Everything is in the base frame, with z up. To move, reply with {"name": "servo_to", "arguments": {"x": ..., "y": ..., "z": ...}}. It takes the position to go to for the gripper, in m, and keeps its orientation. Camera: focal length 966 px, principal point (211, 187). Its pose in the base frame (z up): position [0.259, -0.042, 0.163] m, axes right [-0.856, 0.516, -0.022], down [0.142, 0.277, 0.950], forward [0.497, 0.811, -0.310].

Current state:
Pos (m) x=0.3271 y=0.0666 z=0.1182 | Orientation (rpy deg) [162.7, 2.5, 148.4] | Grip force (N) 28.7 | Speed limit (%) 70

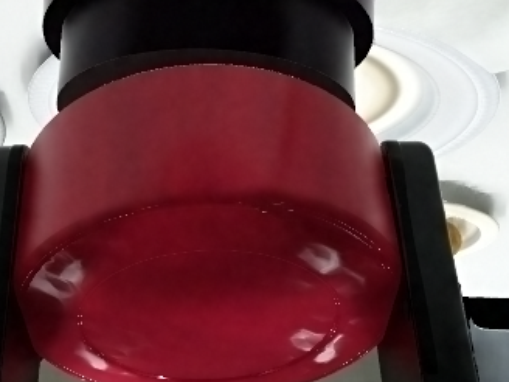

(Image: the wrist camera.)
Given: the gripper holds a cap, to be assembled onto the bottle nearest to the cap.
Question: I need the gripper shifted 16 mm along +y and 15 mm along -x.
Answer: {"name": "servo_to", "arguments": {"x": 0.3121, "y": 0.0826, "z": 0.1182}}
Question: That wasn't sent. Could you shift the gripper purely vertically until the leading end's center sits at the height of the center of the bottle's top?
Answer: {"name": "servo_to", "arguments": {"x": 0.3271, "y": 0.0666, "z": 0.1072}}
